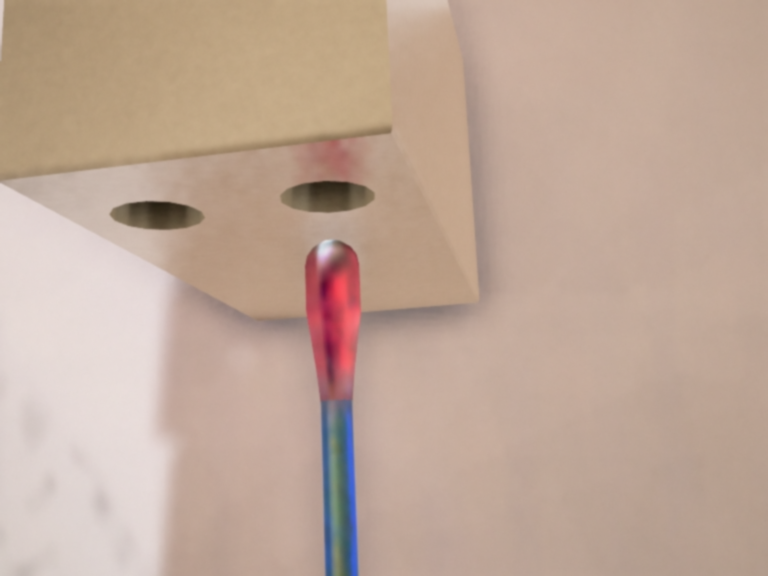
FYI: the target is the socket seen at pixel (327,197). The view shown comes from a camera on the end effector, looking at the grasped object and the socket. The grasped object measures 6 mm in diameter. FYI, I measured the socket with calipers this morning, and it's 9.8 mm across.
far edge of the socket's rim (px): (328,212)
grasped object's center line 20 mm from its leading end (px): (337,423)
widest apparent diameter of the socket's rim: 94 px
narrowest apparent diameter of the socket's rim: 32 px
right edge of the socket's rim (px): (375,196)
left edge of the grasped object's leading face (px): (308,241)
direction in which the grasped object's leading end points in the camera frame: [-0.04, -0.98, 0.22]
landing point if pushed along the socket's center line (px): (330,222)
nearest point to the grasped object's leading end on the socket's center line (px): (328,217)
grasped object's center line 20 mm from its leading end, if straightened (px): (337,423)

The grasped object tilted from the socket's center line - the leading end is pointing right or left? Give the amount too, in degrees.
0°

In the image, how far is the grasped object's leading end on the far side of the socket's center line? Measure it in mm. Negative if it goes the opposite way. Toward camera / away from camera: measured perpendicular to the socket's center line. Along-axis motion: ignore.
8.4

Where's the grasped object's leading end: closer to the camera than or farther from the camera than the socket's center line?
farther
